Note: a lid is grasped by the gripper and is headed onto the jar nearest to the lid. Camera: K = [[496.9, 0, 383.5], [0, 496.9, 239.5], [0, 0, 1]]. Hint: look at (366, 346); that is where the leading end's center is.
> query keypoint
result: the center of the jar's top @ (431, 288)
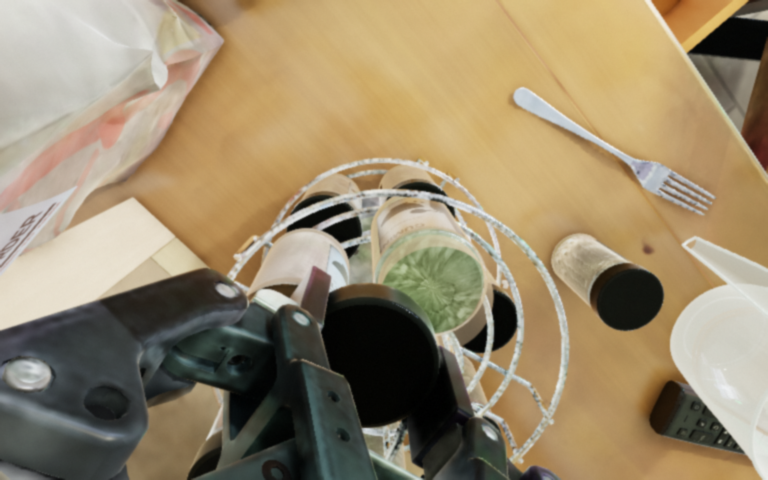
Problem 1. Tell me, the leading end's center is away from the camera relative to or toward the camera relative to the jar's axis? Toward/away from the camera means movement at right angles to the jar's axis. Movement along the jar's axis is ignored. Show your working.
Leading end at (366, 346), jar at (431, 288)
Gap along the axis ≈ 22.3 mm
Pushed straight on, it lands at (366, 317)
Its miss has a component of 18.5 px away from the camera
Scale that way ≈ 2.5 px/mm
Offset = 18.5 / 2.5 = 7.4 mm
Final answer: Away

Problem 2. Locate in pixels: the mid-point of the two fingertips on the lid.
(368, 333)

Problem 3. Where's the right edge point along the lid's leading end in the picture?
(435, 336)

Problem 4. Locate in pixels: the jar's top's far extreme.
(437, 333)

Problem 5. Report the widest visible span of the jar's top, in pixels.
101 px

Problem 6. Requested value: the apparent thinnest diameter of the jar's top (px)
93 px

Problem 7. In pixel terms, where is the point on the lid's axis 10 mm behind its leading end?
(366, 362)

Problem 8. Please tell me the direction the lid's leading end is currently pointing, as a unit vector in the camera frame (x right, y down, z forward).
[-0.02, -0.29, 0.96]

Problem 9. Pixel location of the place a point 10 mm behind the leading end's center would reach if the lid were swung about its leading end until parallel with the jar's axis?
(366, 362)

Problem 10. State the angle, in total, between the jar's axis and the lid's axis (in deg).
1 degree
